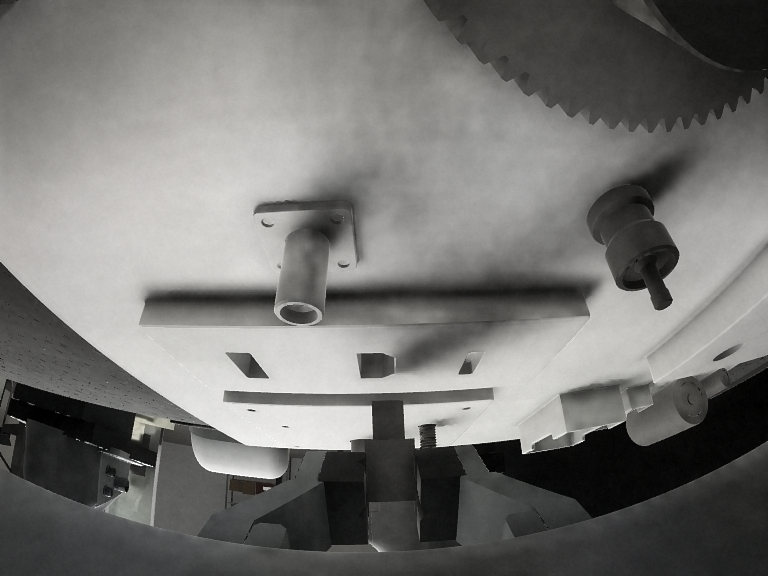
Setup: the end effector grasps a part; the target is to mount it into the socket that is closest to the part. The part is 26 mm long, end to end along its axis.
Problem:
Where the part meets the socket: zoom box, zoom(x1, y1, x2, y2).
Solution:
zoom(270, 310, 510, 550)
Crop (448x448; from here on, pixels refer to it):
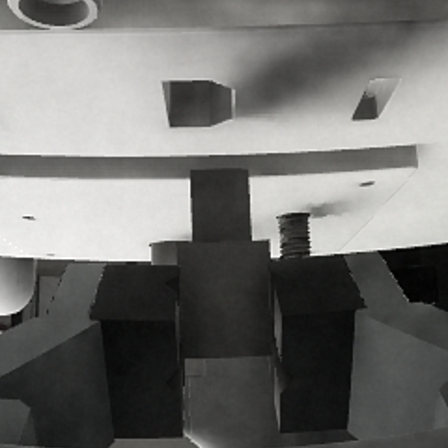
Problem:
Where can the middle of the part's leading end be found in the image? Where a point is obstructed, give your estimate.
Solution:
(219, 175)
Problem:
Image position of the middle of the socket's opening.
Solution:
(199, 106)
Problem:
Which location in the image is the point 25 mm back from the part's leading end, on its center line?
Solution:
(225, 341)
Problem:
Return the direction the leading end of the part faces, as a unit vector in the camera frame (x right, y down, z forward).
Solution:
[-0.03, -0.91, 0.42]
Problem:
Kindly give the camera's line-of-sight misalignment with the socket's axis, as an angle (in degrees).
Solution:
68 degrees
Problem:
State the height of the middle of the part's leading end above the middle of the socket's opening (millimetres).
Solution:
10 mm
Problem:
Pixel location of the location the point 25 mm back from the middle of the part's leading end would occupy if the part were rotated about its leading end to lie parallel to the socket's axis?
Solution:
(224, 343)
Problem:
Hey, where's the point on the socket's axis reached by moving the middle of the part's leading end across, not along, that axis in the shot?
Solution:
(200, 169)
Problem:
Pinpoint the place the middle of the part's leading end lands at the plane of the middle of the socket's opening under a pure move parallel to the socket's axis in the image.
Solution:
(217, 114)
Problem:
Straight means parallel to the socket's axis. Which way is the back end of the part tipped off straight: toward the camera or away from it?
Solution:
The back end is tipped away from the camera.
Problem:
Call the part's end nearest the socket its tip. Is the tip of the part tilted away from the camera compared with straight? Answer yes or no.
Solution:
no
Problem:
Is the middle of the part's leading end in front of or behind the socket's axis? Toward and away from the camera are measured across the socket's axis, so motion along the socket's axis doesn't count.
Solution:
behind
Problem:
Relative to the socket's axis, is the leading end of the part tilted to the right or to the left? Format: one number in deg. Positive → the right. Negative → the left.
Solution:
-1
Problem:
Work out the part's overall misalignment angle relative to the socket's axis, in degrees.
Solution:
10 degrees
